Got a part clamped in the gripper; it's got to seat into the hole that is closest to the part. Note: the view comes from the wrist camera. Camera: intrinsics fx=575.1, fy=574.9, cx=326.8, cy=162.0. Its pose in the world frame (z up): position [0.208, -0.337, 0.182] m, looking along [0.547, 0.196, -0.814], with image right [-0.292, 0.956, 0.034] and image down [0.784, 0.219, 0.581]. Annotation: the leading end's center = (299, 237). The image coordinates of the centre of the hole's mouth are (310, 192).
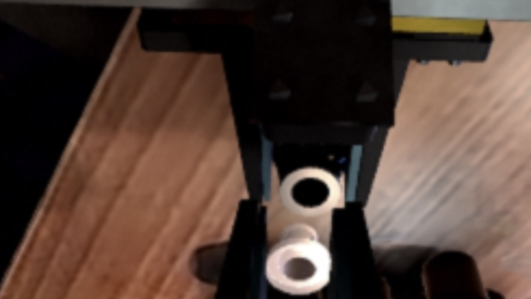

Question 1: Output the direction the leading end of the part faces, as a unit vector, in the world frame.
[0.05, 0.02, -1.00]
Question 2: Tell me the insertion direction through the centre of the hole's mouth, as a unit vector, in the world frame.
[0.00, 0.00, -1.00]
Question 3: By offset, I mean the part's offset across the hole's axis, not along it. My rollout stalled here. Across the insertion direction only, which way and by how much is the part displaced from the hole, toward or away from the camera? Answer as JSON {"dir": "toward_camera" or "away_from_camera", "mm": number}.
{"dir": "toward_camera", "mm": 2.5}
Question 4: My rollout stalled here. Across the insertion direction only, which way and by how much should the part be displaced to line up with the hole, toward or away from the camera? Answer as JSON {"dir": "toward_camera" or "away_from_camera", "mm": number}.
{"dir": "away_from_camera", "mm": 2.5}
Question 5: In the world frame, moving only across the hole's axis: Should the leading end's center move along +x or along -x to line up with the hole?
+x
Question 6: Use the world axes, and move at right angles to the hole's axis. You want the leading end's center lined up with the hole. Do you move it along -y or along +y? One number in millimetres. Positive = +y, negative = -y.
+3.6
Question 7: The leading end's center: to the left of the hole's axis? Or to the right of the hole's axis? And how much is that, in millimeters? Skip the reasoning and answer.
3.0 mm left
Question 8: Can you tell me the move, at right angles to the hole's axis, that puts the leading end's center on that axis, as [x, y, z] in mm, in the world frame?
[1.5, 3.6, 0.0]
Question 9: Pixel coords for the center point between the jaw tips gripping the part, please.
(299, 246)
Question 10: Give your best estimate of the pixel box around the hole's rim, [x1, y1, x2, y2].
[292, 178, 328, 206]
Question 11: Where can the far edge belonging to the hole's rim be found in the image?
(310, 206)
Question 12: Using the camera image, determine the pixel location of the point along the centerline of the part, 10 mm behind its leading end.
(299, 263)
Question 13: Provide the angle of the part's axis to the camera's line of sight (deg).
40
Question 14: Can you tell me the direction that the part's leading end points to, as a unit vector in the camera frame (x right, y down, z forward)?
[-0.03, -0.53, 0.85]
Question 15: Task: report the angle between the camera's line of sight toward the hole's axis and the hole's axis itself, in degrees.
39
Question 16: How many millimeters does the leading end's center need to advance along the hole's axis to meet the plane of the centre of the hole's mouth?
22.3 mm
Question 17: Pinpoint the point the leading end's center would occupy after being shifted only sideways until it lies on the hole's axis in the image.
(311, 244)
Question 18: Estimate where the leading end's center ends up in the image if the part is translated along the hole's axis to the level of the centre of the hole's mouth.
(300, 186)
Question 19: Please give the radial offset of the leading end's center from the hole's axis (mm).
3.9
